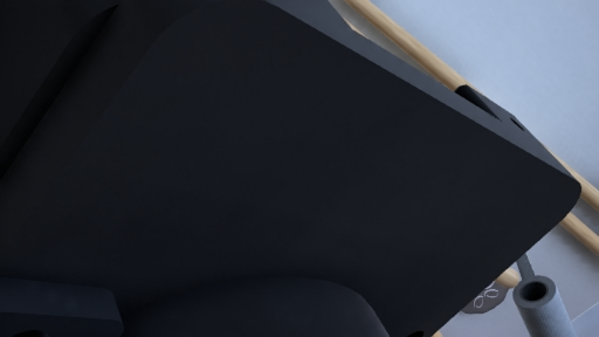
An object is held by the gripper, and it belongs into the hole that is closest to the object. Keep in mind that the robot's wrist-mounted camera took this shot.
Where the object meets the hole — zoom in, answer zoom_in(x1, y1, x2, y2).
zoom_in(450, 217, 570, 337)
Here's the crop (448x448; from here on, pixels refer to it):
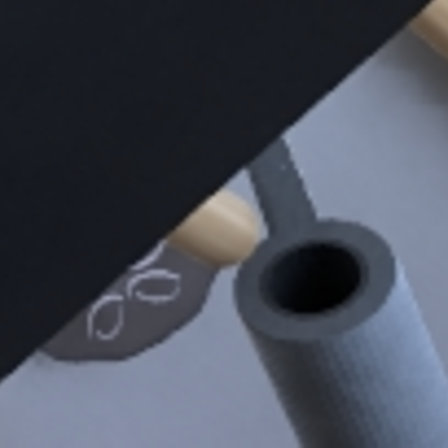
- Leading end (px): (231, 236)
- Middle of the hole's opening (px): (313, 278)
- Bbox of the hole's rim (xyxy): [267, 244, 360, 314]
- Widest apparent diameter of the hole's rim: 95 px
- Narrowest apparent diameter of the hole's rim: 68 px
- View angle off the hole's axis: 43.9 degrees
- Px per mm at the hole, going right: 11.3
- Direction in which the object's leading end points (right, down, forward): [0.74, 0.43, 0.52]
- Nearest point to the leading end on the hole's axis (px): (300, 248)
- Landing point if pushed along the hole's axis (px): (245, 266)
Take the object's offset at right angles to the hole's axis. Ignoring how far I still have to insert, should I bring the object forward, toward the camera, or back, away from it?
I should bring it forward.
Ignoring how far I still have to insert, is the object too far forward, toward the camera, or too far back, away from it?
It's too far back.
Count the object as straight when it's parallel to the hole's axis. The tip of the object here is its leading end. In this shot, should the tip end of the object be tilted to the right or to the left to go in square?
It should be tilted to the left.
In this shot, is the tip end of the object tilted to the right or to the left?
It's tilted to the right.
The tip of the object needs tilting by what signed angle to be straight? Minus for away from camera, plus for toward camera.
+12.6°
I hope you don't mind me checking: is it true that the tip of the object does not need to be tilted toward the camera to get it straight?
No
